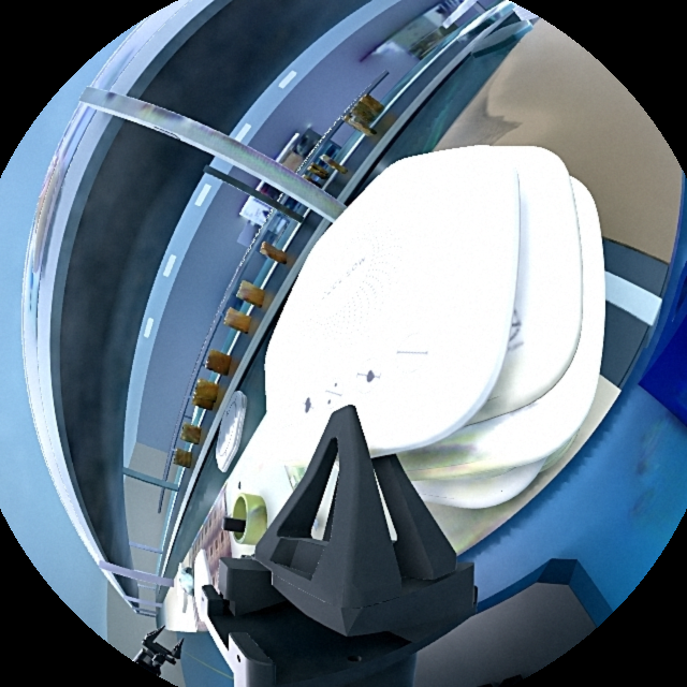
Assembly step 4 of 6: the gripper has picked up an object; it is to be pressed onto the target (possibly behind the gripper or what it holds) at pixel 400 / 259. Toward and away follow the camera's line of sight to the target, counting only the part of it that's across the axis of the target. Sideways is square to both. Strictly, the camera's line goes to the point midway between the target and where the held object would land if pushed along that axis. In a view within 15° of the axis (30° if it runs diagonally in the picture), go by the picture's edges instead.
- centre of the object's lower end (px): [353, 284]
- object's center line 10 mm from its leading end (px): [342, 277]
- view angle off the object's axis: 65.6°
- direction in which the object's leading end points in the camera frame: [0.79, 0.39, 0.48]

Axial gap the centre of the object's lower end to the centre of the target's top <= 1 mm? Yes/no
no
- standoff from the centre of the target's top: 16 mm
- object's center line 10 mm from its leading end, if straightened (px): [342, 277]
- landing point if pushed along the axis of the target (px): [370, 294]

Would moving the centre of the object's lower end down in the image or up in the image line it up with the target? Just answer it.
up

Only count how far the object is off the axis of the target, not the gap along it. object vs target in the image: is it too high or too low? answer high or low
low

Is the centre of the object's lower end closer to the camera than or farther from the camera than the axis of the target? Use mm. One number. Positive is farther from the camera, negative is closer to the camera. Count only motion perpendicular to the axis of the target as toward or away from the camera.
6

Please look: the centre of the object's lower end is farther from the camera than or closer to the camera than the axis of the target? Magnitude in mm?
farther, 6 mm
